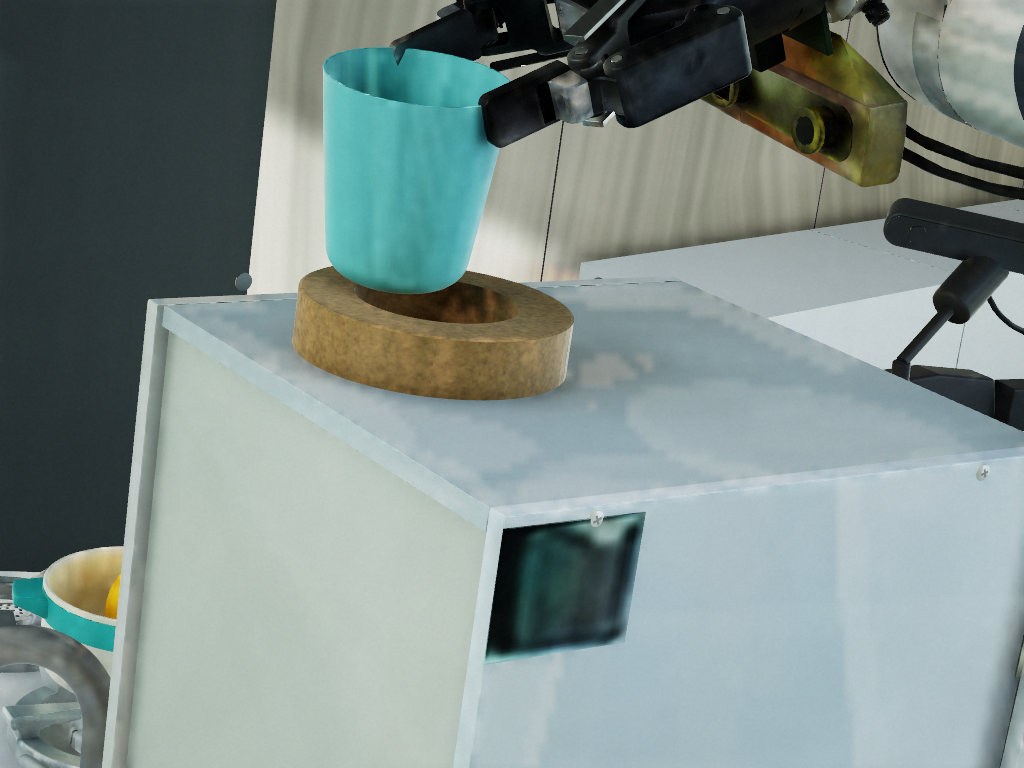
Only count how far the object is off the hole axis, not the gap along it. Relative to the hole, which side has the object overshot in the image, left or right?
Left
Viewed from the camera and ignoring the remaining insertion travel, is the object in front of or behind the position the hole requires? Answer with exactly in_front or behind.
behind
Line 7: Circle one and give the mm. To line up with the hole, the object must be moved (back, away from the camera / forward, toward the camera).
Forward, toward the camera, 15.7 mm
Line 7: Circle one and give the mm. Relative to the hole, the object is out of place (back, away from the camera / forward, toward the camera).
Back, away from the camera, 15.7 mm
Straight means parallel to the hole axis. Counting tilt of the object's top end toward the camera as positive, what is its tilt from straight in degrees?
7°
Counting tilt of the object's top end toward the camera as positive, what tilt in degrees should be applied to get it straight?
-7°
